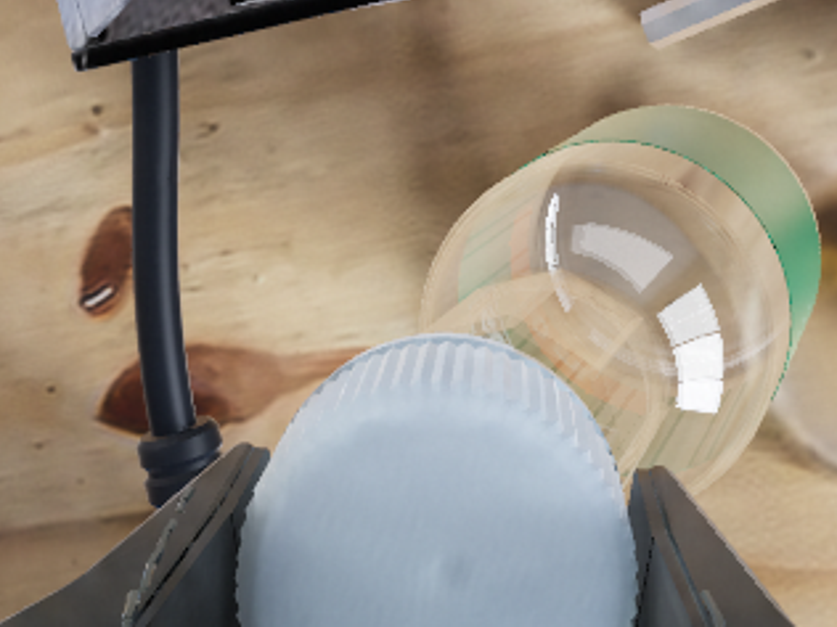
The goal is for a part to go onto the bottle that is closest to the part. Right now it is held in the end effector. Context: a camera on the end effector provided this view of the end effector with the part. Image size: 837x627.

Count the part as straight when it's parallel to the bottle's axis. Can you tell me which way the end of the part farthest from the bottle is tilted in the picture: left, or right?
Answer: Right
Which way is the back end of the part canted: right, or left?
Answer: It's canted right.
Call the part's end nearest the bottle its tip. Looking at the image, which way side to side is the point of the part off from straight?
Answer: Left
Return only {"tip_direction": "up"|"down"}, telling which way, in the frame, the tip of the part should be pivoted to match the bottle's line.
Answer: {"tip_direction": "up"}
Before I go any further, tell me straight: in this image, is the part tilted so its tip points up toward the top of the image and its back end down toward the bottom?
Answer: No
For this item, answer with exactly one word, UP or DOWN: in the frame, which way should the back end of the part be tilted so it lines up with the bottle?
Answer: DOWN
